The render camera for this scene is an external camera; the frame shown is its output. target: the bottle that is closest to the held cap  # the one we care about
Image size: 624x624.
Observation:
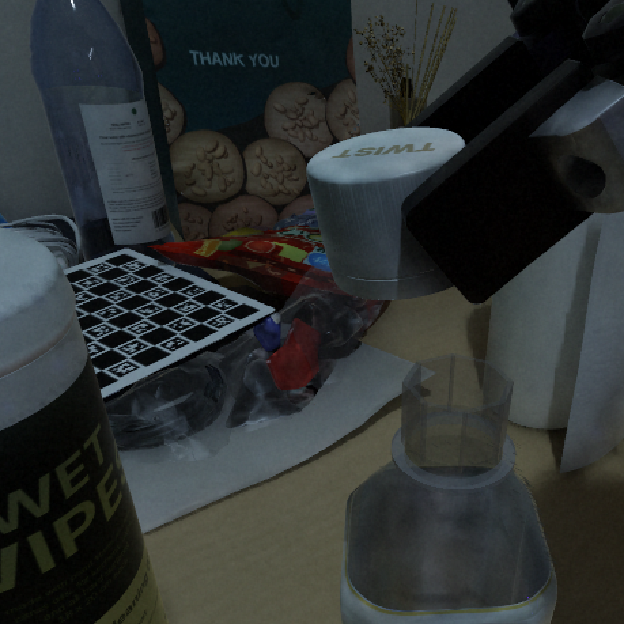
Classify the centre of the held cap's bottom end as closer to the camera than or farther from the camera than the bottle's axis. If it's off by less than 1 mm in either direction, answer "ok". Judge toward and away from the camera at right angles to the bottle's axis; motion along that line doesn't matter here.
Closer

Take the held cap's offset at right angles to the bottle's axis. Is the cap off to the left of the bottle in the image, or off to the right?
It's off to the left.

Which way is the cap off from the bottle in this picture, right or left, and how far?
Left, 11.7 mm

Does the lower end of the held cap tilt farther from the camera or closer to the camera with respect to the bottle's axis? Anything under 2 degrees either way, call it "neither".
Farther

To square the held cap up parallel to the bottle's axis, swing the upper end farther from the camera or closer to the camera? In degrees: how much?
Farther, 3.5 degrees

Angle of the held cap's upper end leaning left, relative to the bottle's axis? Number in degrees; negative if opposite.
13.5

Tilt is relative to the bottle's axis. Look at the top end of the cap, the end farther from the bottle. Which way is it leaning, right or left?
Left
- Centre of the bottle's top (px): (459, 381)
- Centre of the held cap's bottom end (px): (411, 260)
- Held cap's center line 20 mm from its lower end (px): (388, 159)
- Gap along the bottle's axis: 32.3 mm
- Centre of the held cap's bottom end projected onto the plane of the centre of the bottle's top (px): (408, 393)
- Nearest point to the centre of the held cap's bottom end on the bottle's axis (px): (469, 253)
